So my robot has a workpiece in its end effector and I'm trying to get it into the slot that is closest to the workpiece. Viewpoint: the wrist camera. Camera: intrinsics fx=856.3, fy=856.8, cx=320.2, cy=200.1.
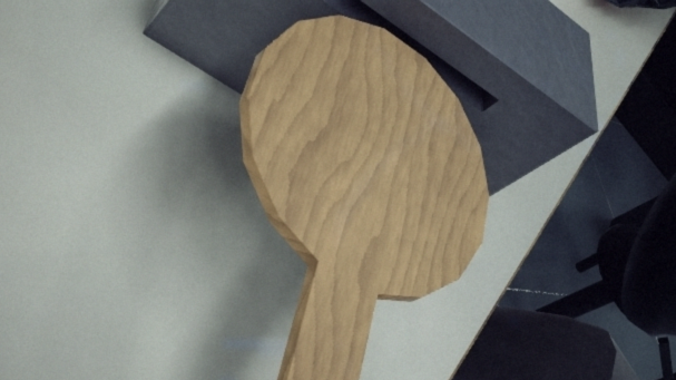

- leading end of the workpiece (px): (400, 46)
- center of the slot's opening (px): (392, 36)
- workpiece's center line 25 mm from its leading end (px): (381, 123)
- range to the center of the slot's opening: 22.3 cm
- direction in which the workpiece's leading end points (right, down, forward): [0.22, -0.82, 0.53]
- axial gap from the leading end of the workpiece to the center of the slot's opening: 4.7 mm
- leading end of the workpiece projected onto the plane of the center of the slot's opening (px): (401, 34)
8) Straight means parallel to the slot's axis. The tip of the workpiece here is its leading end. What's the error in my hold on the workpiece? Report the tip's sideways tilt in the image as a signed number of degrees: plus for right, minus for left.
5°
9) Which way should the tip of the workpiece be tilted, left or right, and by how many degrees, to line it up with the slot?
Left, 5 degrees
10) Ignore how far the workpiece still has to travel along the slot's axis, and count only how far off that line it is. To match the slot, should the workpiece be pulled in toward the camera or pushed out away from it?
Pushed out
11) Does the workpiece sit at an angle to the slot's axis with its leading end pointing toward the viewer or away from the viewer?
toward
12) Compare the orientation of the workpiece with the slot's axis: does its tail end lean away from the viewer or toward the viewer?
away
